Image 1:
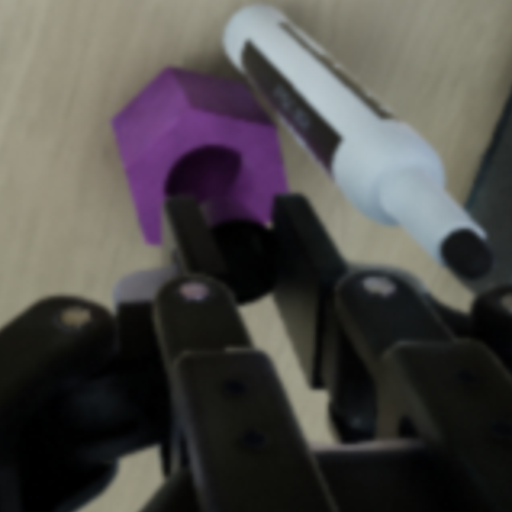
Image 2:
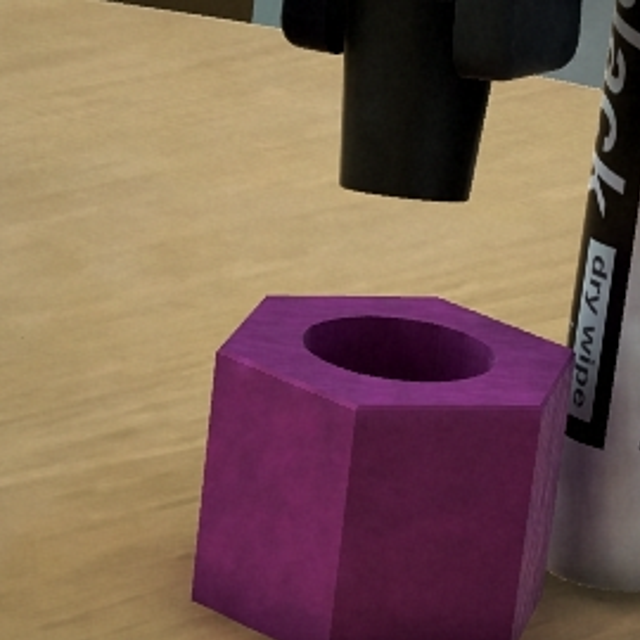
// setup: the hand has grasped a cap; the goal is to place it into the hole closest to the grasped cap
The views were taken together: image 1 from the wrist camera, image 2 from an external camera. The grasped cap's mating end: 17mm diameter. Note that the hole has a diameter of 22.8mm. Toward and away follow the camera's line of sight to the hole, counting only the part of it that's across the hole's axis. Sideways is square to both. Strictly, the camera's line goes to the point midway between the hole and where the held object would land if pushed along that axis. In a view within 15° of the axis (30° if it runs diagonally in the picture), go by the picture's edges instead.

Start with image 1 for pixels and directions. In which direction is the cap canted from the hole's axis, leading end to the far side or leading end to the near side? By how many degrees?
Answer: 12.7° to the far side
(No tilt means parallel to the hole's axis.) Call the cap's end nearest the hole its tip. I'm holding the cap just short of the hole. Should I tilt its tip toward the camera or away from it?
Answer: Toward the camera.
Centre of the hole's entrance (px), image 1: (209, 186)
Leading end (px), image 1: (221, 227)
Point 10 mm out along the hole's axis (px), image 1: (219, 205)
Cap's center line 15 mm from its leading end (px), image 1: (232, 250)
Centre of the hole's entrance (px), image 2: (399, 348)
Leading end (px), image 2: (403, 194)
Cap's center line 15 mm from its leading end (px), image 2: (418, 64)
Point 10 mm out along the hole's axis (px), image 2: (409, 267)
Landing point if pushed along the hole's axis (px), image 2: (385, 347)
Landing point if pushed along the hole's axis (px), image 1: (204, 190)
